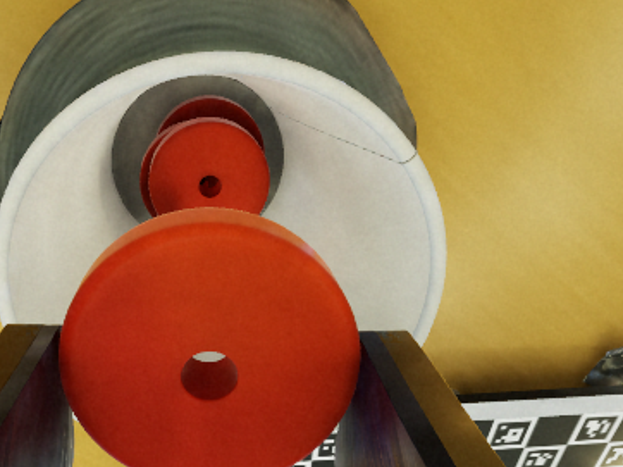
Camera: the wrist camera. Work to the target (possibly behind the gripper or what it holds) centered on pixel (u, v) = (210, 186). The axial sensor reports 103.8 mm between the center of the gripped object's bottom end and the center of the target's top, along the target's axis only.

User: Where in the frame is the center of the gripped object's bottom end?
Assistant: [208, 339]
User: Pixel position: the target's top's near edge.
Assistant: [199, 124]
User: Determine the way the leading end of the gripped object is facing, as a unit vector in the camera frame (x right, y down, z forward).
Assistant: [0.00, -0.45, 0.89]
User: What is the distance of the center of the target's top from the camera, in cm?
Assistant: 17.7 cm
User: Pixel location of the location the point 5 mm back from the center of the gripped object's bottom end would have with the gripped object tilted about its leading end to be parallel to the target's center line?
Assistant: [211, 359]
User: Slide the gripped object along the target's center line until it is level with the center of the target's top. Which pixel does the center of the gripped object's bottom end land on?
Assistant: [185, 149]
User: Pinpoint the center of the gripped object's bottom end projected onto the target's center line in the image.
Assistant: [257, 401]
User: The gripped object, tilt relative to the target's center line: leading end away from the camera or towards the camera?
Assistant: away
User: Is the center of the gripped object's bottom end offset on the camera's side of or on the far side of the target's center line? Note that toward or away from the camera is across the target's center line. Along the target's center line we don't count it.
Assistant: camera's side
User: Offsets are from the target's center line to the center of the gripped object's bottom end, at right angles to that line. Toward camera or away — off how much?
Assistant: 12 mm toward the camera.
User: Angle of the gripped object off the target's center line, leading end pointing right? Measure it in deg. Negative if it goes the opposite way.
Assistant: 2
